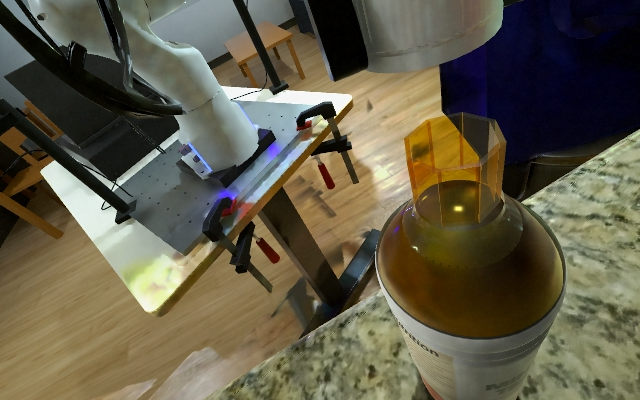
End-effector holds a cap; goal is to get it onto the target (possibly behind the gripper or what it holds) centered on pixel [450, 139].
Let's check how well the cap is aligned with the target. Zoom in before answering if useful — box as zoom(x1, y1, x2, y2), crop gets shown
zoom(300, 0, 540, 240)
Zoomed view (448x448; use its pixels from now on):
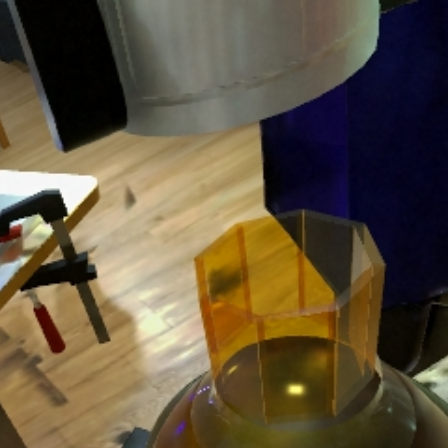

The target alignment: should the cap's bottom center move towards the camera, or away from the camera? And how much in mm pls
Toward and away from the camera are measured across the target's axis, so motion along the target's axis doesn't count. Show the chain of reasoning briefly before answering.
Bottom at (226, 69), target at (280, 260)
Gap along the axis ≈ 26.6 mm
Pushed straight on, it lands at (245, 253)
Its miss has a component of 12.3 px away from the camera
Scale that way ≈ 4.24 px/mm
Offset = 12.3 / 4.24 = 2.9 mm
So: 2.9 mm towards

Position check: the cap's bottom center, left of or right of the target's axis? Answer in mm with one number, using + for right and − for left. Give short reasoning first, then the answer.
Bottom at (226, 69), target at (280, 260)
Gap along the axis ≈ 26.6 mm
Pushed straight on, it lands at (245, 253)
Its miss has a component of 34.6 px left
Scale that way ≈ 7.48 px/mm
Offset = 34.6 / 7.48 = 4.6 mm
So: -4.6

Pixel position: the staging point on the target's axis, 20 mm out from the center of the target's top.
(273, 125)

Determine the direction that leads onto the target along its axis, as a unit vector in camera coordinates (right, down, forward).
[0.33, 0.66, 0.67]

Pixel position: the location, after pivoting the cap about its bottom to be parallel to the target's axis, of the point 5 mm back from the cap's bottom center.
(221, 22)
